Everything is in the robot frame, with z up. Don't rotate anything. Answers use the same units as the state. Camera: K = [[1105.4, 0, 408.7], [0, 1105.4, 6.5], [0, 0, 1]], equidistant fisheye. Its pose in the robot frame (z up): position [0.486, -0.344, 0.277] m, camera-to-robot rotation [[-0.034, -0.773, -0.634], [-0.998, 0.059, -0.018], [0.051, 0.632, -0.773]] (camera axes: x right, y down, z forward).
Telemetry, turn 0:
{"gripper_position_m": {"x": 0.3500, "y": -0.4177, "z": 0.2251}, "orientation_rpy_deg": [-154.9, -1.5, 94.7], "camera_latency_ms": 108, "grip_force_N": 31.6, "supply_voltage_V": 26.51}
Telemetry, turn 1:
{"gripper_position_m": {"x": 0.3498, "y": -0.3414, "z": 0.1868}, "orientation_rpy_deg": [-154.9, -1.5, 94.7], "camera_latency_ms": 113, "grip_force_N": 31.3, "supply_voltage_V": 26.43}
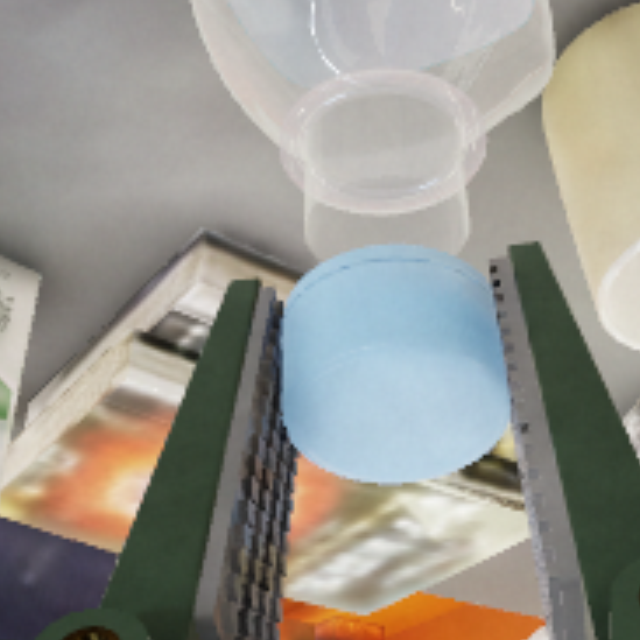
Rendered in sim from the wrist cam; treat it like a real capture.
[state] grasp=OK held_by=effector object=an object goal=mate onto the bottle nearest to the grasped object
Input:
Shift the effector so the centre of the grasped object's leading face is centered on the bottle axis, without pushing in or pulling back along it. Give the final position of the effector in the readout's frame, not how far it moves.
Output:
{"x": 0.3534, "y": -0.3415, "z": 0.1868}
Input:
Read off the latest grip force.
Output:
31.3 N
